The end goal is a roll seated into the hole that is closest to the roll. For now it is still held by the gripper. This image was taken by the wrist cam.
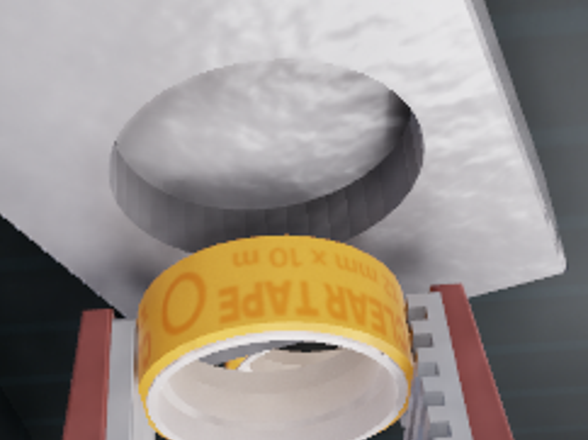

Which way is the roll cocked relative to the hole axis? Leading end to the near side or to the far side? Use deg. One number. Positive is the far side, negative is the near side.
4.1

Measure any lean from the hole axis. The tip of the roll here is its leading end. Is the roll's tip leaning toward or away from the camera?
It's leaning away from the camera.

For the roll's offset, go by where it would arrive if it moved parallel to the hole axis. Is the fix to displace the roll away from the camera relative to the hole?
No

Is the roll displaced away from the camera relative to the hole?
Yes
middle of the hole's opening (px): [264, 174]
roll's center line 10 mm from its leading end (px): [273, 379]
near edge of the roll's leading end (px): [262, 230]
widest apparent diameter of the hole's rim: 317 px
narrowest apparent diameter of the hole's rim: 198 px
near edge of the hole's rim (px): [256, 60]
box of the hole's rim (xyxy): [109, 59, 423, 260]
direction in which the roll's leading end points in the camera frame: [0.00, -0.84, 0.54]
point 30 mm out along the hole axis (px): [283, 413]
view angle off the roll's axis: 56.0°
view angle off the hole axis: 51.9°
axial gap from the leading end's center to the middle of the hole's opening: 6.1 mm
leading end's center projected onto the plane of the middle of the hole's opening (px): [265, 274]
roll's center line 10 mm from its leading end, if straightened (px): [274, 382]
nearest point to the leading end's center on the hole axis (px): [268, 217]
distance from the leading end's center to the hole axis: 21.4 mm
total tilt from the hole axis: 4.1°
